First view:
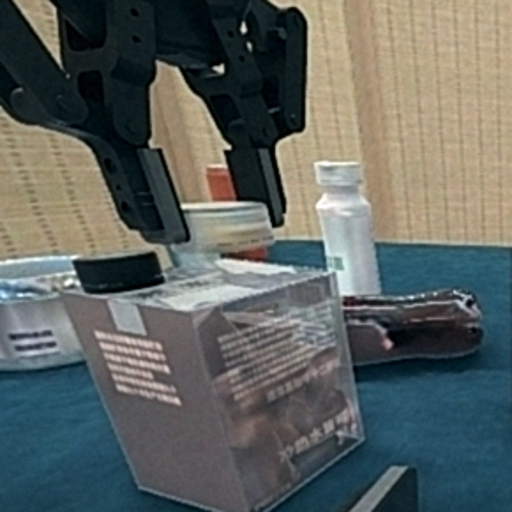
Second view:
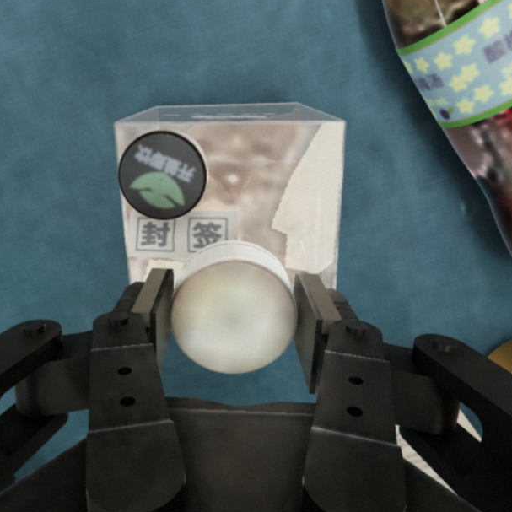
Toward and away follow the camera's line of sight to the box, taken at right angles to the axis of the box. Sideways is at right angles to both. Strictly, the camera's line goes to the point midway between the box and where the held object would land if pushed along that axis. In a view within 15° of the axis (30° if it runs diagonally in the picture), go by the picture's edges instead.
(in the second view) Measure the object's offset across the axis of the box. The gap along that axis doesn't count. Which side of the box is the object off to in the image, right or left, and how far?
Left, 1.1 mm

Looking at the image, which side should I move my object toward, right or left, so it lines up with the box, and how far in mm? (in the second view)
Right, 1.1 mm

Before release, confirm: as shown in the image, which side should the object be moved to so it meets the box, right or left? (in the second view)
Right

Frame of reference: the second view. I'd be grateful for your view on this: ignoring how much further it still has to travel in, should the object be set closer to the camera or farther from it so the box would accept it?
closer

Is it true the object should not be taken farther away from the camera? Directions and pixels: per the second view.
Yes

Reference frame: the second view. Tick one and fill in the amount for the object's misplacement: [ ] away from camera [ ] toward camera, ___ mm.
Away from camera, 16.7 mm
